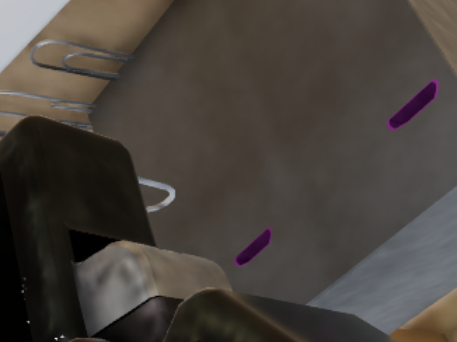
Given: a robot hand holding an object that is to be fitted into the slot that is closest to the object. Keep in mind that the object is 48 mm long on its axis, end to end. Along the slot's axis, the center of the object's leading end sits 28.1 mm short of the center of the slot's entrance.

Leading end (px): [167, 203]
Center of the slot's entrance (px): [253, 249]
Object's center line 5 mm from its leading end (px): [148, 198]
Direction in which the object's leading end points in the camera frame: [0.66, 0.26, 0.71]
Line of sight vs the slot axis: 46°
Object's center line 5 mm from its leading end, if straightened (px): [146, 201]
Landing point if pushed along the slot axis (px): [275, 214]

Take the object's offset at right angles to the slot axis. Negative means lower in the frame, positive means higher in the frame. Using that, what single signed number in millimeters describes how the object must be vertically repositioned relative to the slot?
-7.5 mm

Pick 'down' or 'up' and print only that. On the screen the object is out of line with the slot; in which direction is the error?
up

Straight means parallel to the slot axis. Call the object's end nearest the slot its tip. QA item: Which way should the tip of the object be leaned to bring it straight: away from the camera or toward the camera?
The tip should be leaned 7° toward the camera.

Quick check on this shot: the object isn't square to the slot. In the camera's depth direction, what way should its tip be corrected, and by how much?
Toward the camera, 7°

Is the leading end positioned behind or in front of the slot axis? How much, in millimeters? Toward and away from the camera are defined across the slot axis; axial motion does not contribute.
In front, 5.7 mm

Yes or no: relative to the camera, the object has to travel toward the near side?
No

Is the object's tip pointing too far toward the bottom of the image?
Yes

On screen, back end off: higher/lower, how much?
Higher, 7°
